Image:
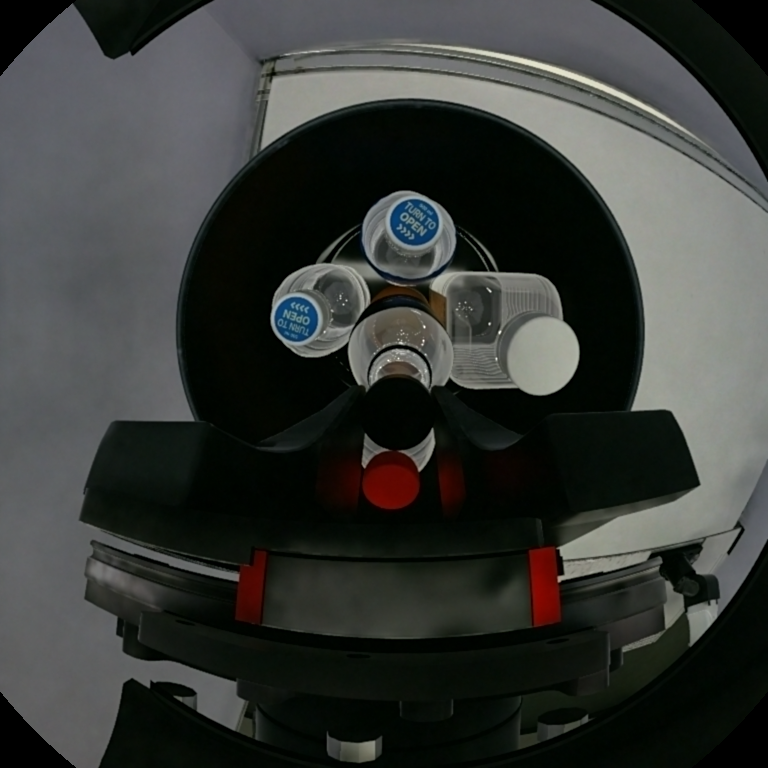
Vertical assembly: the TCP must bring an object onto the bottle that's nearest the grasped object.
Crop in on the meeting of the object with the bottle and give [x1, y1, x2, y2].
[310, 300, 480, 470]
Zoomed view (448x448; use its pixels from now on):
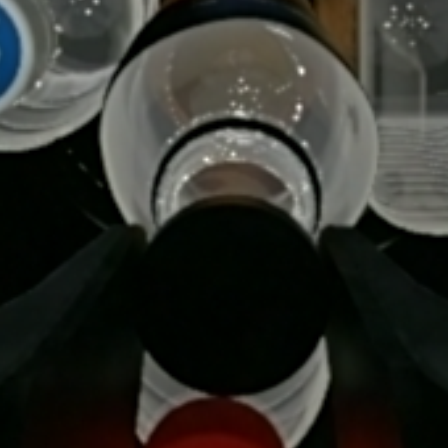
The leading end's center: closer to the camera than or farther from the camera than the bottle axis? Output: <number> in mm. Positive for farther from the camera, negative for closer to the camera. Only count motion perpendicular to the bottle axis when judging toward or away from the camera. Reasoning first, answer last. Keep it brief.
Leading end at (231, 287), bottle at (234, 224)
Gap along the axis ≈ 9.5 mm
Pushed straight on, it lands at (233, 266)
Its miss has a component of 42.4 px farther from the camera
Scale that way ≈ 5.62 px/mm
Offset = 42.4 / 5.62 = 7.5 mm
Answer: 7.5
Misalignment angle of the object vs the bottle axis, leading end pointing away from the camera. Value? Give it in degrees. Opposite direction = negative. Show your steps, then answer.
Leading end at (231, 287)
10 mm back along its center line: (230, 302)
If it were straight, that would be at (230, 313)
The difference has a component of 10.2 px closer to the camera
At about 6.16 px/mm, that's 10.2 / 6.16 = 1.7 mm
Its back end leans asin(1.7 / 10) = 10° that way, so its leading end points farther from the camera
Answer: 10
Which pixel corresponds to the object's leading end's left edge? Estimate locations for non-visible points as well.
(137, 281)
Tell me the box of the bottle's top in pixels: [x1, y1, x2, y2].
[159, 151, 309, 293]
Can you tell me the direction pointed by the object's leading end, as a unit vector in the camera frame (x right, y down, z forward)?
[0.06, -0.15, 0.99]
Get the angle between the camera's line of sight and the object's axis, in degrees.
13°
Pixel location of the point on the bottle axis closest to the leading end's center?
(233, 243)
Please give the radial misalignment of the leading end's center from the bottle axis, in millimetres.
7.5 mm
